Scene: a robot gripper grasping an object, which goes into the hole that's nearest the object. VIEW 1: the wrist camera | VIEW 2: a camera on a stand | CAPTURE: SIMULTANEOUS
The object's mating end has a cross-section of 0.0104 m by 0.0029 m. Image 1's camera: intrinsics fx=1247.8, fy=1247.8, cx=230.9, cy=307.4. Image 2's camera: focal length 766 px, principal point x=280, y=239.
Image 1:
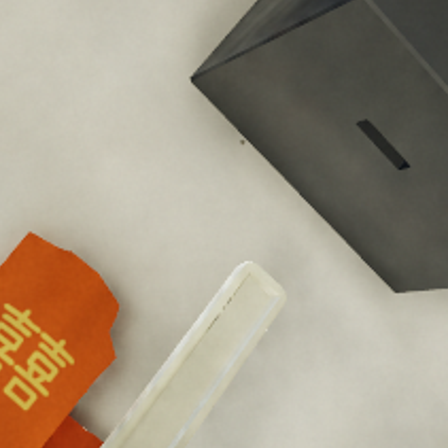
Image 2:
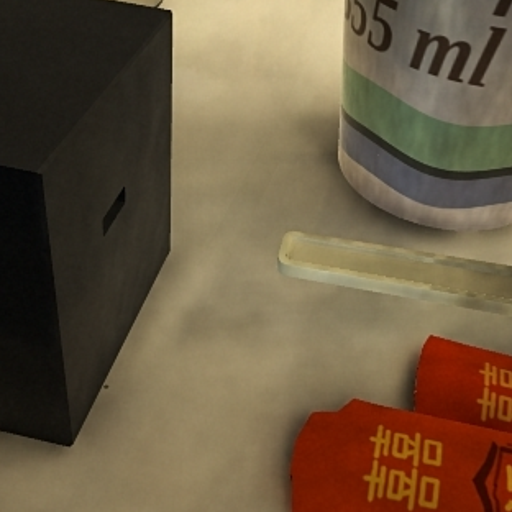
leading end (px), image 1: x=266, y=277
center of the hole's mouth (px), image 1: x=383, y=145
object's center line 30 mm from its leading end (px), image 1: x=158, y=425
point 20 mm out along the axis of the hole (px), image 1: x=316, y=230
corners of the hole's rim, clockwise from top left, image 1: x=354, y=122, x=367, y=118, x=411, y=167, x=398, y=170
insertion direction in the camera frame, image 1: [0.59, -0.75, 0.31]
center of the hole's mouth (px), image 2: x=114, y=210
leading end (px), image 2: x=280, y=251
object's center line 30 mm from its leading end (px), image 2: x=447, y=279
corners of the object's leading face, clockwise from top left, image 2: x=285, y=228, x=284, y=241, x=275, y=274, x=276, y=262
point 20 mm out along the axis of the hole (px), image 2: x=218, y=231
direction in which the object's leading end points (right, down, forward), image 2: [-0.98, -0.17, 0.08]
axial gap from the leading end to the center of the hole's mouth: 32 mm
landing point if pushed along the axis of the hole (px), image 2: x=111, y=216
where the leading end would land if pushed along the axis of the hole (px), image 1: x=376, y=137

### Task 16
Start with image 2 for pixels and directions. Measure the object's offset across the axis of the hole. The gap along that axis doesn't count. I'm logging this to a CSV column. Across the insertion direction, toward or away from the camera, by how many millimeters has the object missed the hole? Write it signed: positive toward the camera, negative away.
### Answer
1

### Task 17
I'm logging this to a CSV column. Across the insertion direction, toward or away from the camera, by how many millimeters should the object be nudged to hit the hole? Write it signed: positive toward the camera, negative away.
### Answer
-1

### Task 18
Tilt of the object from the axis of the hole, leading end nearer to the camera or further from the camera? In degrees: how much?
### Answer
nearer, 0.7 degrees

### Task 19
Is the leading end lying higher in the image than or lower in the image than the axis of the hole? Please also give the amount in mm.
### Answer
lower, 1 mm

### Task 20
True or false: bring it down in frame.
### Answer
False

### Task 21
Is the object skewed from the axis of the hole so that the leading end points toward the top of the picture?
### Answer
no

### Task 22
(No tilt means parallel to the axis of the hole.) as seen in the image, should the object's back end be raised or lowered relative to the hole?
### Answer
it should be lowered.
